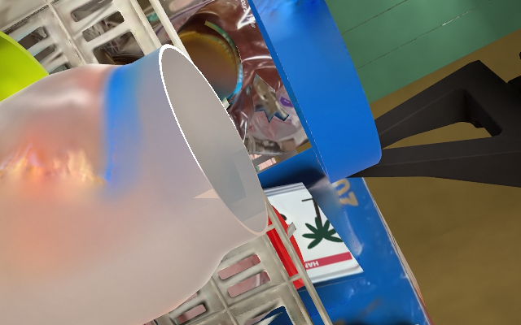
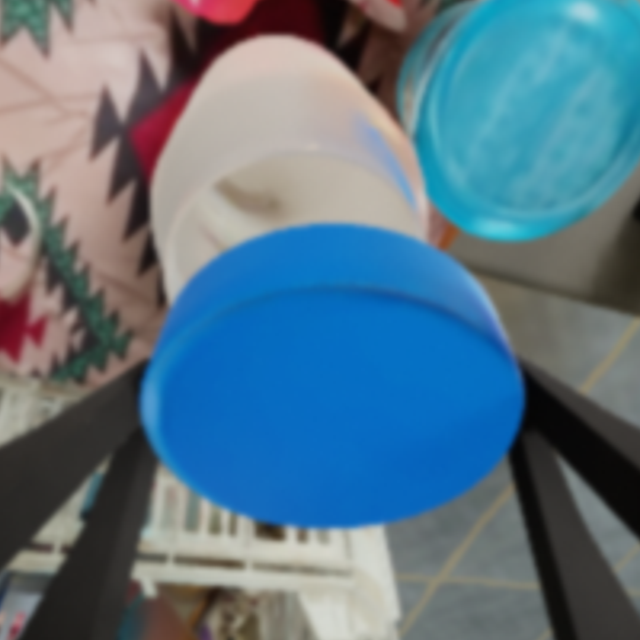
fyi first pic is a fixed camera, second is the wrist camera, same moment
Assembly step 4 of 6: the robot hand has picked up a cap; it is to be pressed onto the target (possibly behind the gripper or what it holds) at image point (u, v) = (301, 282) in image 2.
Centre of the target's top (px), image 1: [218, 139]
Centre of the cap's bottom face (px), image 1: [283, 78]
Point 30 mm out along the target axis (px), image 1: [296, 98]
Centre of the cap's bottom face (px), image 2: [332, 370]
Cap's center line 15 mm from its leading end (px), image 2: [333, 421]
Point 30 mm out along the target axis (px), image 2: [310, 350]
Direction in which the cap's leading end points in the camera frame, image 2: [-0.02, -0.61, 0.79]
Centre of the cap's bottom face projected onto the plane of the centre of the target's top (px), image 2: [320, 303]
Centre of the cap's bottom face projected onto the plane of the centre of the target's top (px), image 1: [209, 117]

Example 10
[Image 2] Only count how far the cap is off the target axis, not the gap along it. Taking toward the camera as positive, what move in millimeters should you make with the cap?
7.9 mm

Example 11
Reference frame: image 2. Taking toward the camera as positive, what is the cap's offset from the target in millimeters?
-7.9 mm

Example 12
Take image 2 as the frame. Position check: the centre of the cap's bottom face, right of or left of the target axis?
Right

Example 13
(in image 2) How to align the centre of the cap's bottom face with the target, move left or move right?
Left

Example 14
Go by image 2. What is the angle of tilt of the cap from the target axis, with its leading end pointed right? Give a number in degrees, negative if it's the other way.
7

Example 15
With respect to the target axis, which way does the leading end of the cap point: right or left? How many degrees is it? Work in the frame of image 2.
Right, 7°

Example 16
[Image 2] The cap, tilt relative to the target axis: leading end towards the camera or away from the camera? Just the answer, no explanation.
Towards

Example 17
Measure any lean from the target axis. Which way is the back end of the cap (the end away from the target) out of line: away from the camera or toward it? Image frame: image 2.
Away from the camera
